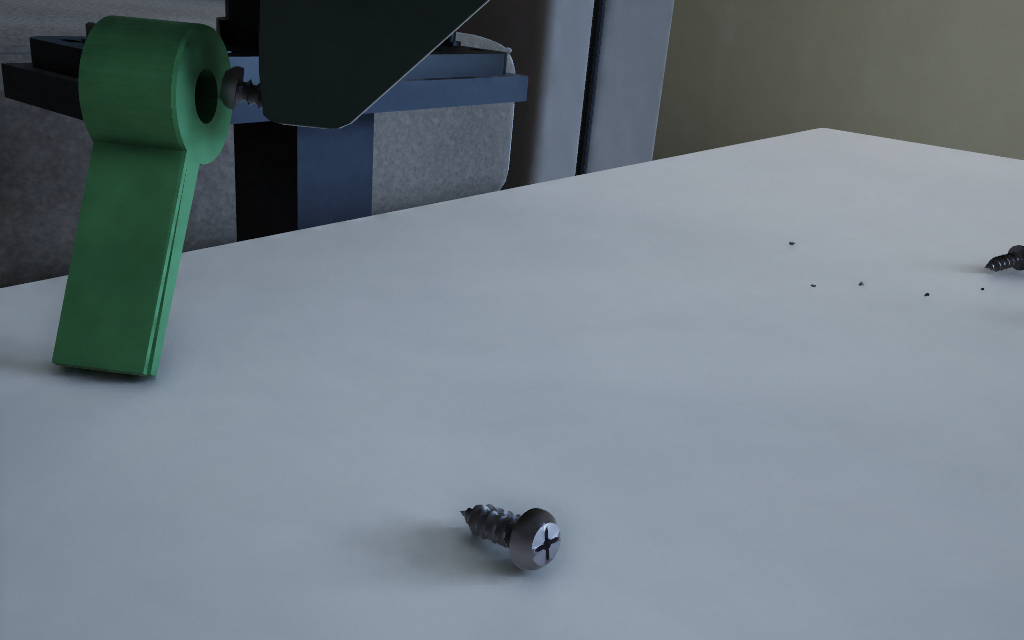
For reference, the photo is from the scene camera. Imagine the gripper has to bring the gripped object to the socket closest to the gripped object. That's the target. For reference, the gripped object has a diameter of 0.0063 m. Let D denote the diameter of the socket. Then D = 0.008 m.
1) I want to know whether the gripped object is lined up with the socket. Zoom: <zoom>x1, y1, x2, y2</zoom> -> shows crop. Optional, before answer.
<zoom>150, 20, 310, 180</zoom>
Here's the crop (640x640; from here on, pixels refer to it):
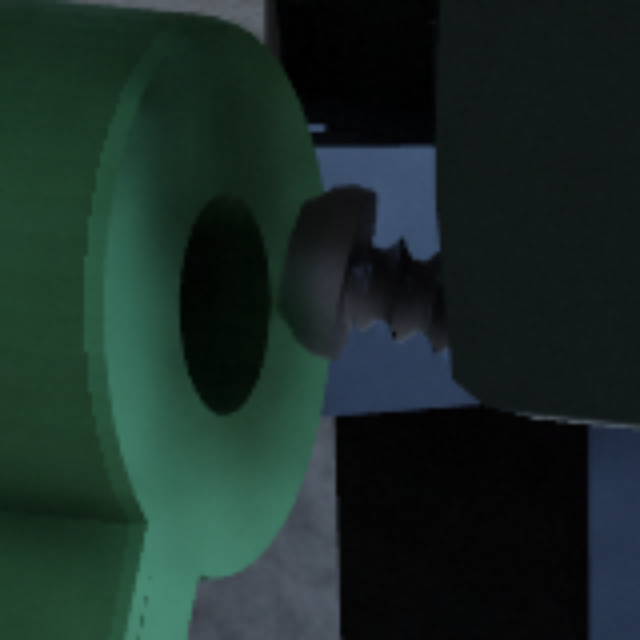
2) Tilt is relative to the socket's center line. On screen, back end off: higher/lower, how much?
Lower, 11°
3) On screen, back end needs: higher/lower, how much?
Higher, 11°
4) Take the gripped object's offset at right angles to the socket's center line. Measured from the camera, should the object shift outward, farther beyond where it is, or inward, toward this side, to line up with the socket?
Outward
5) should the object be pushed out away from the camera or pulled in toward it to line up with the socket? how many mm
pushed out away from the camera, 1.9 mm
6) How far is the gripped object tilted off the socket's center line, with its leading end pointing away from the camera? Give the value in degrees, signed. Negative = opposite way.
-15
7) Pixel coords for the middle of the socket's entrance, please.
x=226, y=305
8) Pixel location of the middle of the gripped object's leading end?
x=291, y=258
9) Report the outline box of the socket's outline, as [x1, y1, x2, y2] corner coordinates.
[179, 193, 270, 415]
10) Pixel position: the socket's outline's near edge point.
x=179, y=301
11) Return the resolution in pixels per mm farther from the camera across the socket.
11.4
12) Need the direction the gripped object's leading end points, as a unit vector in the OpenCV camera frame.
[-0.94, -0.25, -0.22]
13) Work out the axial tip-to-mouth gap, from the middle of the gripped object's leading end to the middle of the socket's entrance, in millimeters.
3.2 mm
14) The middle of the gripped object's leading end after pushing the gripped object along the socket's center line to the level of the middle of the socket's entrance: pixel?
x=205, y=249
